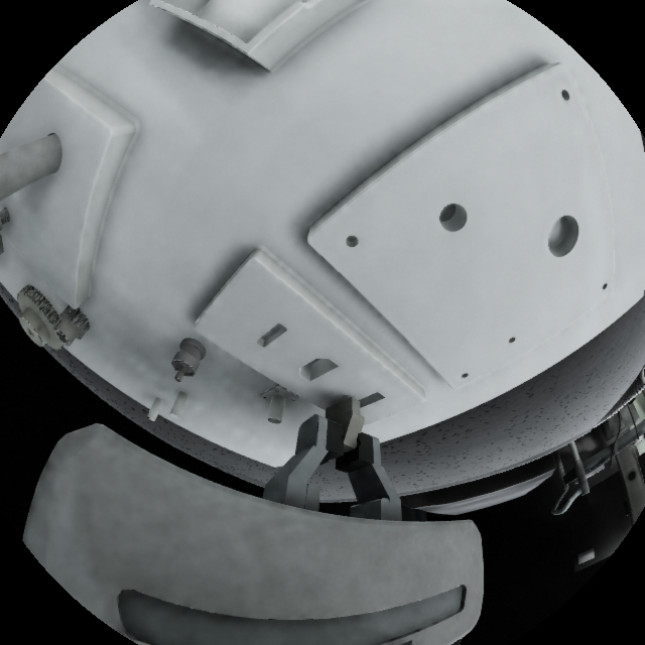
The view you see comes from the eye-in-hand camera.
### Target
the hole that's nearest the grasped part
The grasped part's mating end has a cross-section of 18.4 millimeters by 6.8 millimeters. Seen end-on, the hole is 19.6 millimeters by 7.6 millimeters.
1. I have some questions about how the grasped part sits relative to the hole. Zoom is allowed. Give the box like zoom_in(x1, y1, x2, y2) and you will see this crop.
zoom_in(290, 350, 440, 500)
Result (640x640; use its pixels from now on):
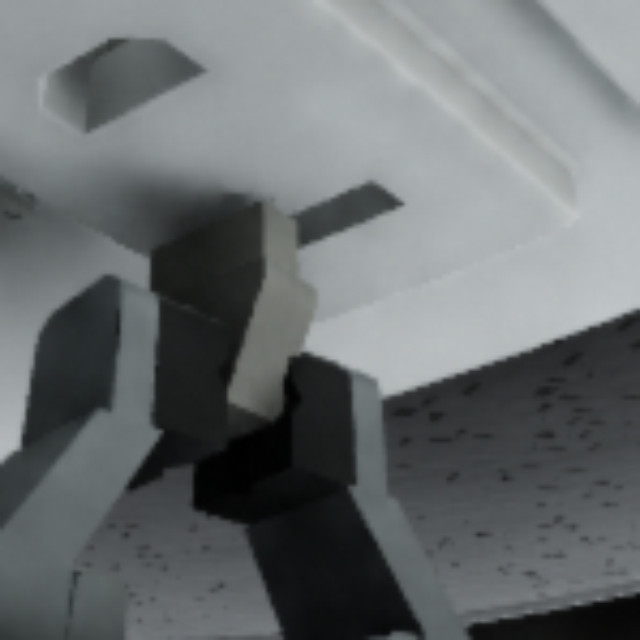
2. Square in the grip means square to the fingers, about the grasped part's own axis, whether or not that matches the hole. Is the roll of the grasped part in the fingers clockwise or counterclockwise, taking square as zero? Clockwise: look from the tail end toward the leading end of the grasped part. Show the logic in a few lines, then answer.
Across its leading end, its midline runs from (168, 260) to (280, 210)
Square in the fingers, that would run from (179, 266) to (270, 204)
So it's rolled about 12° clockwise
So: Clockwise
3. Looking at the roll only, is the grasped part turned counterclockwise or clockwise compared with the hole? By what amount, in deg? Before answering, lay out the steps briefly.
Across its leading end, its midline runs from (168, 260) to (280, 210)
Matched to the hole, that would run from (169, 261) to (280, 210)
So it's rolled about 0°
So: 0°
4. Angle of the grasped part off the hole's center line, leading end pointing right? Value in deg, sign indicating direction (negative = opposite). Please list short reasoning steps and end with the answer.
Leading end at (222, 237)
10 mm back along its center line: (221, 305)
If it were straight, that would be at (221, 307)
The difference has a component of 0.5 px right
At about 8.34 px/mm, that's 0.5 / 8.34 = 0.1 mm
Its tail end leans asin(0.1 / 10) = 1° that way, so its leading end points left
So: -1
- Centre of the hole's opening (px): (325, 220)
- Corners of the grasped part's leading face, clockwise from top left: (150, 250), (263, 198), (297, 222), (186, 271)
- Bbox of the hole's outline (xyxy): [246, 181, 406, 255]
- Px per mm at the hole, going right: 7.9
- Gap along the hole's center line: 2.1 mm
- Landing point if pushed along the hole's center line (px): (223, 222)
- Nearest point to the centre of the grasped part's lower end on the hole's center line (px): (325, 235)
